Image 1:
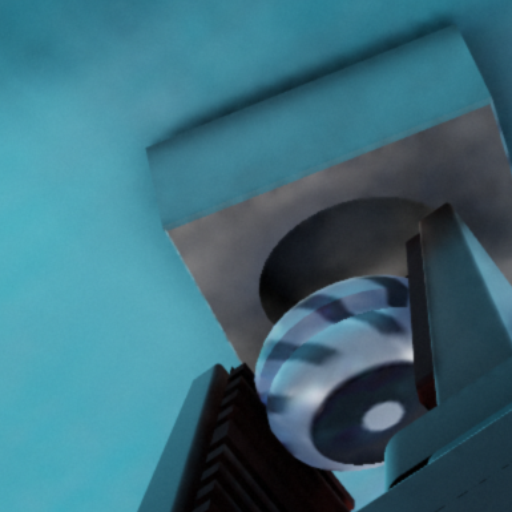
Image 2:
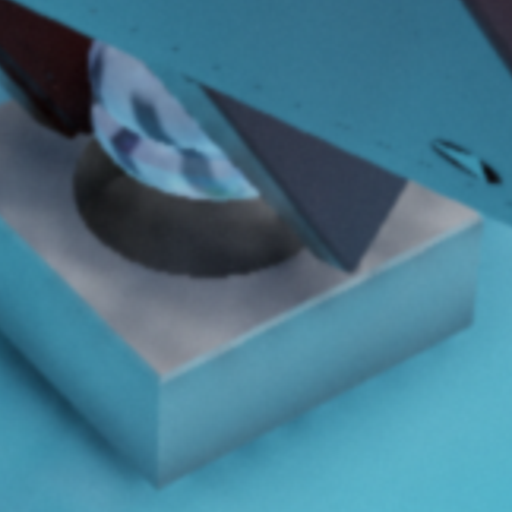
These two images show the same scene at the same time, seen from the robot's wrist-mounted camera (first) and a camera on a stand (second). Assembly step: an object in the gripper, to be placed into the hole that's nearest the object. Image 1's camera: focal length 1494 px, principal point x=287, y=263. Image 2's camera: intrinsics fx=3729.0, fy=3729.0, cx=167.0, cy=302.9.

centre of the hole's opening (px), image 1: x=360, y=275
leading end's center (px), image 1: x=347, y=334
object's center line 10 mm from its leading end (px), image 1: x=377, y=402
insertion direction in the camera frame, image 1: [-0.20, -0.68, 0.70]
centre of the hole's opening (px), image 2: x=204, y=186
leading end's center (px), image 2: x=221, y=140
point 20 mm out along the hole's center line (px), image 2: x=210, y=12
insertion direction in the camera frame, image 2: [-0.02, 0.71, 0.70]
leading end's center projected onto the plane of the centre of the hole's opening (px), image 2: x=219, y=211
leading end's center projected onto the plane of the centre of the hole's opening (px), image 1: x=330, y=281
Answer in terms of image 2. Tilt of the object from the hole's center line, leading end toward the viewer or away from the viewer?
toward
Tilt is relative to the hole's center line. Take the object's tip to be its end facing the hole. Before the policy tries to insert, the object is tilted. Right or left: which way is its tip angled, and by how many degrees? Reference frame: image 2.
Right, 1.8 degrees
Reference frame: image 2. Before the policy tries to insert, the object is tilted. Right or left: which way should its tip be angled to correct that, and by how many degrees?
Left, 1.8 degrees
